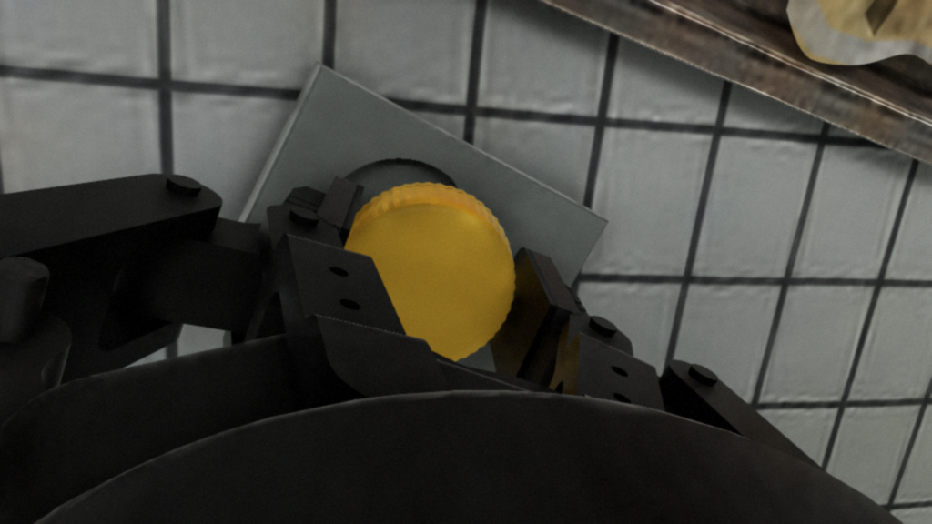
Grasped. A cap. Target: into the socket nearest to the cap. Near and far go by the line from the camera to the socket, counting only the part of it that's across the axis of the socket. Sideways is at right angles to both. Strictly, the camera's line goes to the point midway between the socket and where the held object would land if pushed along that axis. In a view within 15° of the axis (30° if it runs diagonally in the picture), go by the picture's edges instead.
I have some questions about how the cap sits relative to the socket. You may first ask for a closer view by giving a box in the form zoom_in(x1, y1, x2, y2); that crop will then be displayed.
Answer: zoom_in(250, 90, 580, 420)
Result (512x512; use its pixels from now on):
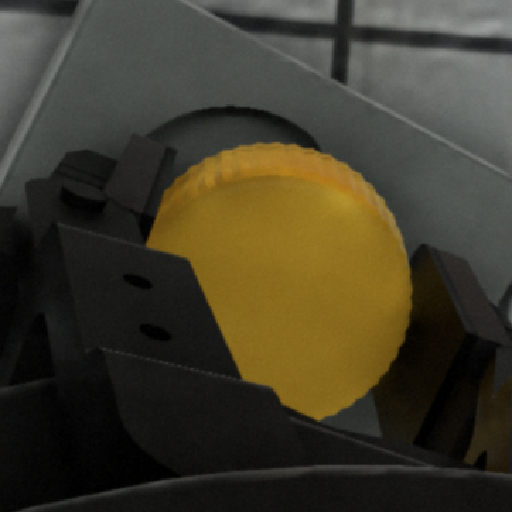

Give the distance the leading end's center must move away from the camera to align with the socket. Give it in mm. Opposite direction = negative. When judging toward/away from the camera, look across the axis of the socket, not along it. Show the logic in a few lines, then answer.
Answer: Leading end at [271, 273], socket at [227, 233]
Gap along the axis ≈ 18.9 mm
Pushed straight in, it lands at [248, 234]
Its miss has a component of 11.6 px further from the camera
Scale that way ≈ 5.79 px/mm
Offset = 11.6 / 5.79 = 2.0 mm
=> -2.0

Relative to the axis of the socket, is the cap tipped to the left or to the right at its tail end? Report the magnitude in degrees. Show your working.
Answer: Leading end at [271, 273]
10 mm back along its center line: [272, 297]
If it were straight, that would be at [285, 296]
The difference has a component of 11.7 px to the left
At about 7.19 px/mm, that's 11.7 / 7.19 = 1.6 mm
Its tail end leans asin(1.6 / 10) = 9° that way, so its leading end points to the right
=> left, 9 deg

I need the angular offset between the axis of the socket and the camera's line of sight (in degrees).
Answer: 20 deg

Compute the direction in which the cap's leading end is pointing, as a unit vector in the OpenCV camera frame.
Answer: [-0.07, -0.34, 0.94]
